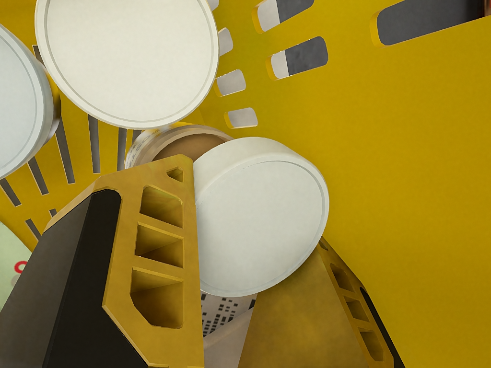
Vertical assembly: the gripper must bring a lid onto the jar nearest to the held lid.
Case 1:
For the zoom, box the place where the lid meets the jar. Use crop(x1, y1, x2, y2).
crop(60, 20, 360, 320)
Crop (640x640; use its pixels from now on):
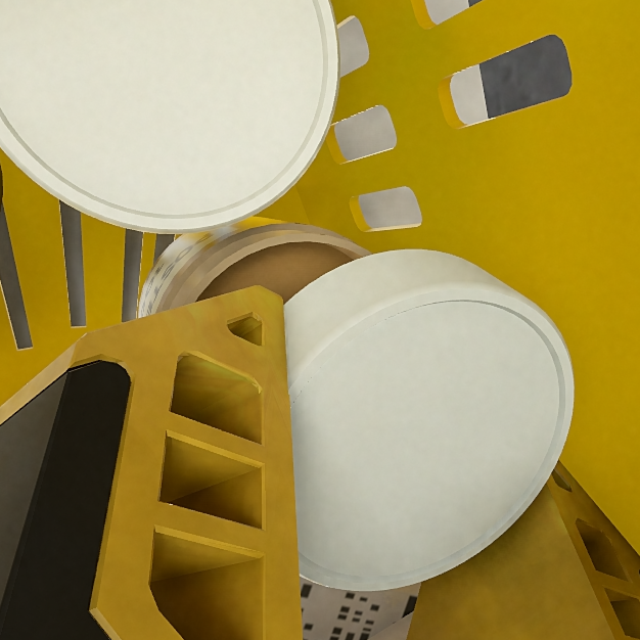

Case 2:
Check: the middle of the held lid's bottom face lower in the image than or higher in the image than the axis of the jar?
Lower

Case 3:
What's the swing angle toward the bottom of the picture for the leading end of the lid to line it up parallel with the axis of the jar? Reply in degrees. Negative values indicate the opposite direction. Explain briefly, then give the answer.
Leading end at (388, 404)
10 mm back along its center line: (414, 435)
If it were straight, that would be at (413, 422)
The difference has a component of 14.3 px toward the bottom of the picture
At about 6.09 px/mm, that's 14.3 / 6.09 = 2.3 mm
Its rear end leans asin(2.3 / 10) = 13° that way, so its leading end points toward the top of the picture
=> +13

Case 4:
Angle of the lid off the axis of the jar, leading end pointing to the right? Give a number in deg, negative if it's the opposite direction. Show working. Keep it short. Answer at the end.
Leading end at (388, 404)
10 mm back along its center line: (414, 435)
If it were straight, that would be at (413, 422)
The difference has a component of 2.0 px to the right
At about 5.9 px/mm, that's 2.0 / 5.9 = 0.3 mm
Its rear end leans asin(0.3 / 10) = 2° that way, so its leading end points to the left
=> -2

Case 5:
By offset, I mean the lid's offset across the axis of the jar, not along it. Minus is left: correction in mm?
-10.1 mm

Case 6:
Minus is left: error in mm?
10.1 mm

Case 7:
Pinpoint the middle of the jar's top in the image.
(305, 369)

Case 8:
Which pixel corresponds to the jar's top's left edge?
(162, 384)

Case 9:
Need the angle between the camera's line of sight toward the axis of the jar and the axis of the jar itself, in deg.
21°

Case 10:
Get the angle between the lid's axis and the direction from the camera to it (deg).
40°

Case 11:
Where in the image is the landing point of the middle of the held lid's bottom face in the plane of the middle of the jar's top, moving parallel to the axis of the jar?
(358, 381)
